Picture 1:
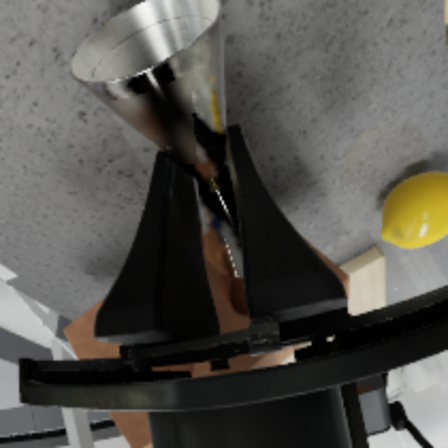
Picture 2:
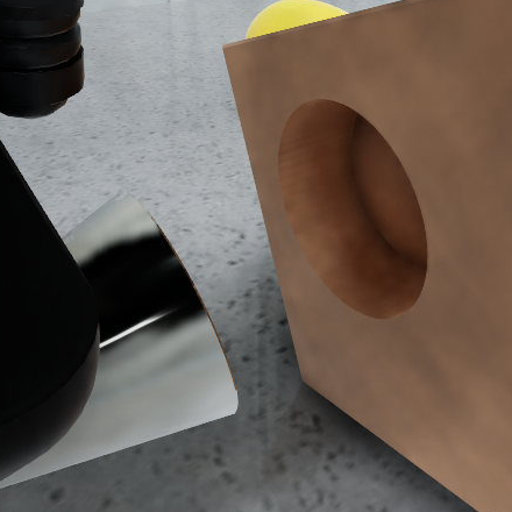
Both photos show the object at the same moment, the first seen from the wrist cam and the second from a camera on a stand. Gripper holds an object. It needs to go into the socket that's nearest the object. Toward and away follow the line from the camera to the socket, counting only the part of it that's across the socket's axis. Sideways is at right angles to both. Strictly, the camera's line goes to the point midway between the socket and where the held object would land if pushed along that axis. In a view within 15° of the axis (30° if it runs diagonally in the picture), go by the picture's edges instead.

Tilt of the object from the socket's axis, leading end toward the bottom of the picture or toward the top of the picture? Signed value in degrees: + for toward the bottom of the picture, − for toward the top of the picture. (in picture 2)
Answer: -4
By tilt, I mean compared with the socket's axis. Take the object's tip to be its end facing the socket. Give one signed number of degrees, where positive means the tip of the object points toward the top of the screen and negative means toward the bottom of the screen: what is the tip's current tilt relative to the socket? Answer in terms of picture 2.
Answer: 4
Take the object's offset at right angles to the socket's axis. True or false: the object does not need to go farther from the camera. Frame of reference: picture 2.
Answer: True
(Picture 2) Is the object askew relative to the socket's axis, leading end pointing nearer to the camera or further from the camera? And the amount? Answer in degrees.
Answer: nearer, 3°
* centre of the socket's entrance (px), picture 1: [258, 278]
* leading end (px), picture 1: [246, 238]
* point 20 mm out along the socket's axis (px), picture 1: [250, 265]
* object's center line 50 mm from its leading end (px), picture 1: [212, 173]
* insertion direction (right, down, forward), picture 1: [0.22, 0.65, 0.73]
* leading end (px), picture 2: [174, 302]
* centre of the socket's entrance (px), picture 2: [341, 213]
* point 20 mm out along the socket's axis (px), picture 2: [250, 252]
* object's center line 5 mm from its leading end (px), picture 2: [146, 317]
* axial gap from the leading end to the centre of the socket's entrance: 33 mm
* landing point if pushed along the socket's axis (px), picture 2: [326, 234]
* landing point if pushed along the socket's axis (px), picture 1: [260, 263]
